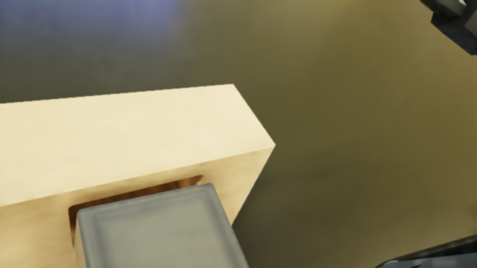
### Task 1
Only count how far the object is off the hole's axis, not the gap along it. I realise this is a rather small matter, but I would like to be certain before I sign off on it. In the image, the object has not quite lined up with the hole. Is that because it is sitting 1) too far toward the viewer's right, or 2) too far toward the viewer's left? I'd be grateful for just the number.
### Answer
1
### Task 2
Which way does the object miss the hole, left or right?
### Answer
right
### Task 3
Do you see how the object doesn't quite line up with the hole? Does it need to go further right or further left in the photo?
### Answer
It needs to go further left.
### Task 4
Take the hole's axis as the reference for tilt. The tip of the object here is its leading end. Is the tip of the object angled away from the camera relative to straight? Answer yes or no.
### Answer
no
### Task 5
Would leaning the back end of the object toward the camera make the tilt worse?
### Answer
No
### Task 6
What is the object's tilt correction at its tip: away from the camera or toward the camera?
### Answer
The tip needs 6° away from the camera.
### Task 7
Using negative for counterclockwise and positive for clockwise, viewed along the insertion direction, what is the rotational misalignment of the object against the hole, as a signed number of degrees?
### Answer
+3°
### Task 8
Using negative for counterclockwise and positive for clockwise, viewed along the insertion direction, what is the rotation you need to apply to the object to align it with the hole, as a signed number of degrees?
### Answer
-3°
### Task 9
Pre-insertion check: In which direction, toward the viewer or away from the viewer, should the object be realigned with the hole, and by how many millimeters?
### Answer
Away from the viewer, 6.6 mm
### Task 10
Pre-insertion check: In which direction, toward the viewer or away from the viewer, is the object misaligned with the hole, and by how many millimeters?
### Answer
Toward the viewer, 6.6 mm
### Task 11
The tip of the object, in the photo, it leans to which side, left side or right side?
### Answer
right
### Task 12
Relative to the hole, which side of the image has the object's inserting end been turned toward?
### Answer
Right
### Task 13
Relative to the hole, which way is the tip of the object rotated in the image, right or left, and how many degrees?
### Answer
Right, 3 degrees
